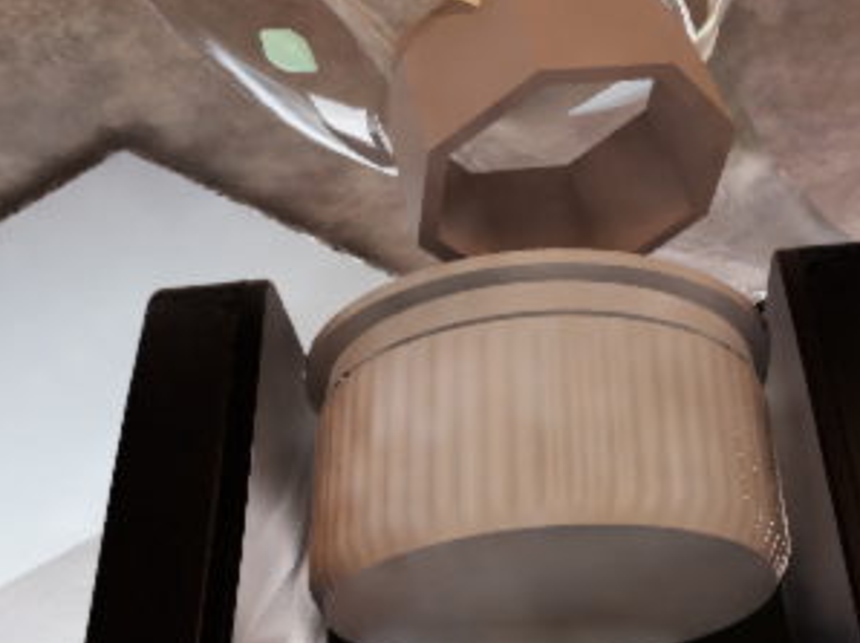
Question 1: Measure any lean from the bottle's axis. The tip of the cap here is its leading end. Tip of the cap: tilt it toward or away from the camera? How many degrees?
Away, 4°

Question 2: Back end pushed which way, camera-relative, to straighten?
Toward the camera.

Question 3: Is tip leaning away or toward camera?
toward

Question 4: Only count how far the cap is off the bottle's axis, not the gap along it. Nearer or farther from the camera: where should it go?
nearer

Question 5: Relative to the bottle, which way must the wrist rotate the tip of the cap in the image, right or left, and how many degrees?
Left, 13 degrees

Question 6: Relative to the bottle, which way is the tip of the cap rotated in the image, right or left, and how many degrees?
Right, 13 degrees

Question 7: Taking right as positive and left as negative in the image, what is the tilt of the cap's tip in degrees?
13°

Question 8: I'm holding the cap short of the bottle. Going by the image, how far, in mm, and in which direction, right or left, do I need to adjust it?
6.5 mm, right
